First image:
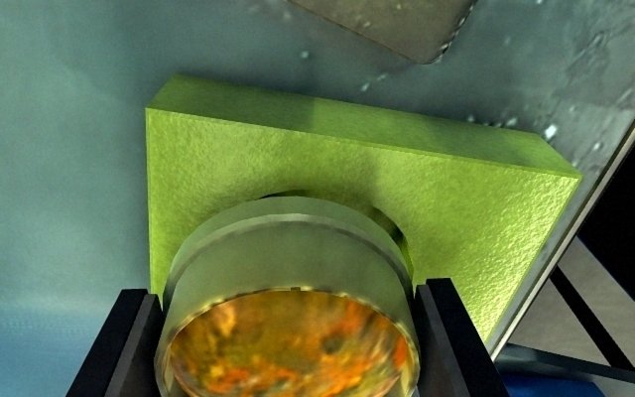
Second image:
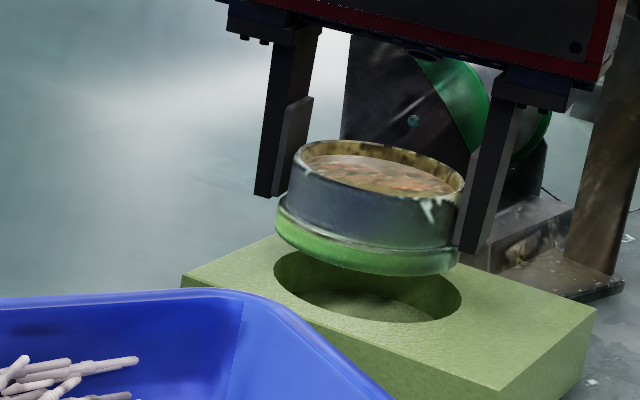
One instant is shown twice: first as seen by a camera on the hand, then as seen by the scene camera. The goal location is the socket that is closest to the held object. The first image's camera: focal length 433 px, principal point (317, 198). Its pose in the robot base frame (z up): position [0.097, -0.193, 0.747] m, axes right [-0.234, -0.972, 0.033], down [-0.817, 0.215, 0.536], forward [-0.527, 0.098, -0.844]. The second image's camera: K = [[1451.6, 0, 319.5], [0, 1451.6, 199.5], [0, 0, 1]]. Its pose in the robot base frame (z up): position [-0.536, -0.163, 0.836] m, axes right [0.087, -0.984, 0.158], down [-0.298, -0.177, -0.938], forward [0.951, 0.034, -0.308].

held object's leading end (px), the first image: (290, 293)
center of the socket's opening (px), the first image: (307, 280)
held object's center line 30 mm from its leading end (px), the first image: (290, 378)
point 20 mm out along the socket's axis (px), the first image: (307, 325)
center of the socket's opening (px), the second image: (367, 283)
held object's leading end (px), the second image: (366, 241)
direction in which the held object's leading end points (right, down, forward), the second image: [-0.17, 0.93, 0.31]
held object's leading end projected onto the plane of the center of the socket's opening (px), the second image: (360, 274)
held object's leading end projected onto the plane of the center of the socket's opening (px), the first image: (291, 264)

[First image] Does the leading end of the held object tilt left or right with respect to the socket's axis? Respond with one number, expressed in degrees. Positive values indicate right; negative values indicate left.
-0.9

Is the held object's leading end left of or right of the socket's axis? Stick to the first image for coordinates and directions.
left

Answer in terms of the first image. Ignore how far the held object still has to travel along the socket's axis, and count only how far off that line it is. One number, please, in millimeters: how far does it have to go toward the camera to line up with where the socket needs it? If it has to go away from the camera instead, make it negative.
-7.3 mm

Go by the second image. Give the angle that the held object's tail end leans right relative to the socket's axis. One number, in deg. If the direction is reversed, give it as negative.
0.9
